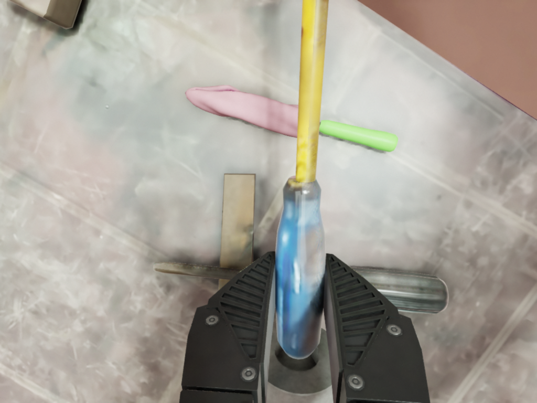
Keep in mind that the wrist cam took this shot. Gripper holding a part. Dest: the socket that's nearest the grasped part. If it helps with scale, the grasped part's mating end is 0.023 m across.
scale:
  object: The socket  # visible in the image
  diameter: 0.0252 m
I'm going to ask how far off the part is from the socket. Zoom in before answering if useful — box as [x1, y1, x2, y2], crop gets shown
[150, 163, 390, 403]
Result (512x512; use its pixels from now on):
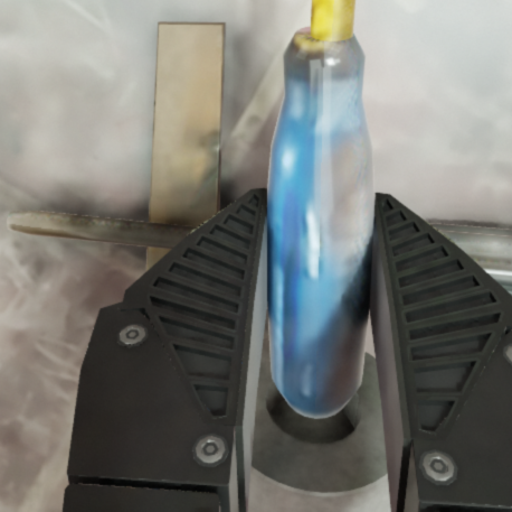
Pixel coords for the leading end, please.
(315, 397)
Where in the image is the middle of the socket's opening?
(313, 402)
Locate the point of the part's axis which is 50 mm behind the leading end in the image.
(321, 230)
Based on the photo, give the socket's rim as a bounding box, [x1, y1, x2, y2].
[265, 365, 362, 443]
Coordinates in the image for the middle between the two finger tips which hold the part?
(318, 238)
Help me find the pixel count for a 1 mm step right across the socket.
3.8
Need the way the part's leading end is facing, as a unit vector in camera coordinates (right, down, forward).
[0.01, 0.93, 0.36]
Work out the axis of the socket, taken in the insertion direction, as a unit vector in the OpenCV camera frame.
[-0.06, 0.93, 0.37]
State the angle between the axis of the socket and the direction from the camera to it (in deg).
44°
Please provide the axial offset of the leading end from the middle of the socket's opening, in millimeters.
5.1 mm
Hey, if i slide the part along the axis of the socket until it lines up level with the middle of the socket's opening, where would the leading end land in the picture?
(313, 412)
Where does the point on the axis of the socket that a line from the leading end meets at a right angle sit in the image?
(315, 387)
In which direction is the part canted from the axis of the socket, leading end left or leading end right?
Right
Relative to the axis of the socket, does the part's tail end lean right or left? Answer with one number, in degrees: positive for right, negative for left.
-4
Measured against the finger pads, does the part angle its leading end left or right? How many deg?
Left, 1°
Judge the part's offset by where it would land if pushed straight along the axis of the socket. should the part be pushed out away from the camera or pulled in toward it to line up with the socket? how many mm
pushed out away from the camera, 3.2 mm
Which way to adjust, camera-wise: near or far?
Far.
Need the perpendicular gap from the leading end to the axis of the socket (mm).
3.2 mm
